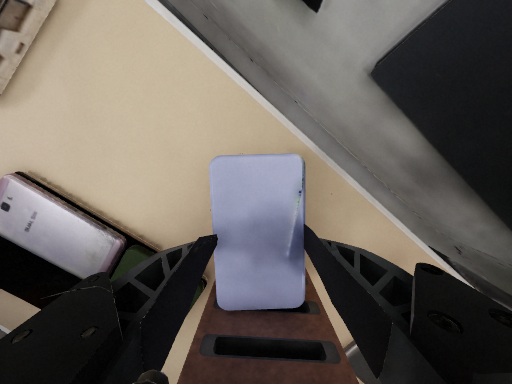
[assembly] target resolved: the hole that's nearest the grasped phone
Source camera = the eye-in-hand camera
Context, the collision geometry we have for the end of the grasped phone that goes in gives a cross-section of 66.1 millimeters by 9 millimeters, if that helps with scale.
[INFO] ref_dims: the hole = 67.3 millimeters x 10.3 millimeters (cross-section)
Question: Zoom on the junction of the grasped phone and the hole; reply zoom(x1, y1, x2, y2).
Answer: zoom(150, 124, 410, 384)
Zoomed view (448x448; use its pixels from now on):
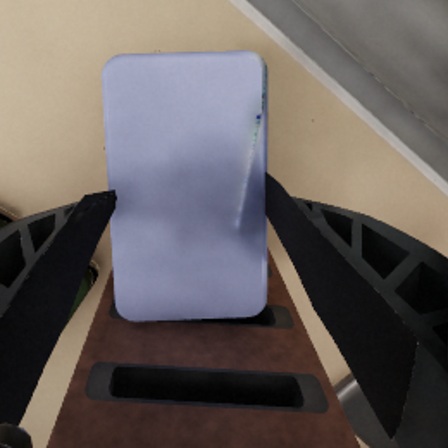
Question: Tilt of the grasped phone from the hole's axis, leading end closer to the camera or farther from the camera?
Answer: closer
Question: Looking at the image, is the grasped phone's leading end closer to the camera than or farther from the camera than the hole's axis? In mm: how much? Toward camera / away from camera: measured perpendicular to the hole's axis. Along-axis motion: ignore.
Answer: closer, 5 mm
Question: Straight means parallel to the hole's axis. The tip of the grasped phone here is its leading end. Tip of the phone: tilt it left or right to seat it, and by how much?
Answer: Left by 5°
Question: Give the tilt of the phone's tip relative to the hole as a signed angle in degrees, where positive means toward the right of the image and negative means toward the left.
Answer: +5°
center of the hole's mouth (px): (201, 311)
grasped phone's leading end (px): (191, 314)
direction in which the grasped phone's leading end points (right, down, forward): [0.03, 0.99, 0.11]
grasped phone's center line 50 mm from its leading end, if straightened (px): (198, 209)
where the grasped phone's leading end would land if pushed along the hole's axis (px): (191, 318)
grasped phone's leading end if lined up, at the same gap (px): (201, 307)
